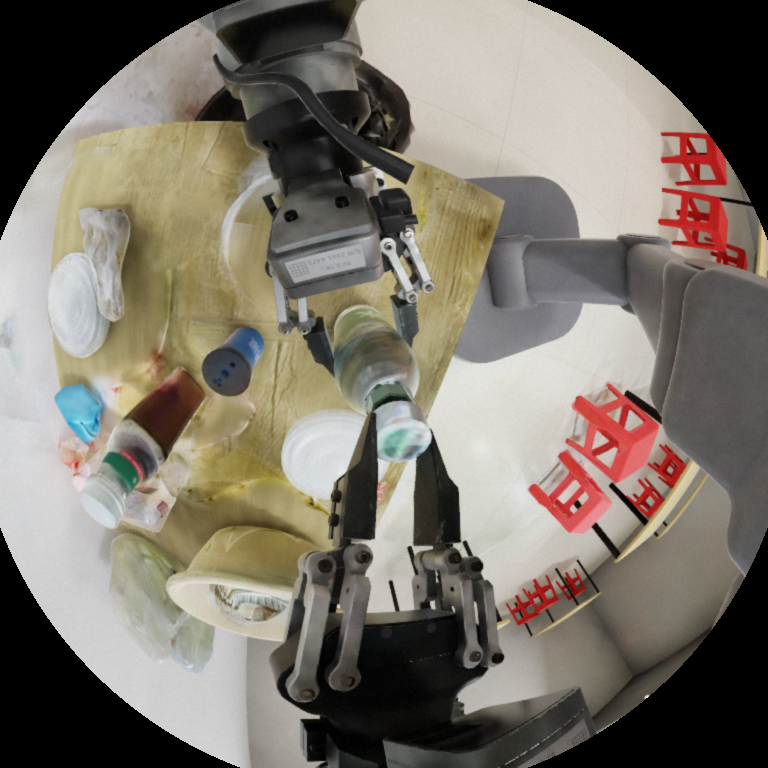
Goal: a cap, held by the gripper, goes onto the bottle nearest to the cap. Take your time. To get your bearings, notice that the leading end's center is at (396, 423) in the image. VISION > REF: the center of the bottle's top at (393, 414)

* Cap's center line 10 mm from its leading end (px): (399, 437)
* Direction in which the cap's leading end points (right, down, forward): [-0.11, -0.59, 0.80]
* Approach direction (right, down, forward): [-0.18, -0.43, 0.88]
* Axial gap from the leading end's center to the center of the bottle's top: 3.9 mm
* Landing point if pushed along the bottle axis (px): (395, 418)
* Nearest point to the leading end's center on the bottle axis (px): (395, 418)
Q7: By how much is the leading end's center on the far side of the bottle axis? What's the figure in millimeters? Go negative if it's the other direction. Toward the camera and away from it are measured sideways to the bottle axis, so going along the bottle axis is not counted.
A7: 3.1
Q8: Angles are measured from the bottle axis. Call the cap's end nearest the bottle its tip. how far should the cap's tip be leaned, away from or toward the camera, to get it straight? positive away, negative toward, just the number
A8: +8.7°
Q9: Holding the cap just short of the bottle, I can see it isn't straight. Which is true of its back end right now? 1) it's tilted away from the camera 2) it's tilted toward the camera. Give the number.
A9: 1
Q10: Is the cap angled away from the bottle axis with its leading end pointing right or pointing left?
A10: Right
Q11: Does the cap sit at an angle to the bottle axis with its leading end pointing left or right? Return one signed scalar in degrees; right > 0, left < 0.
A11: 6.9
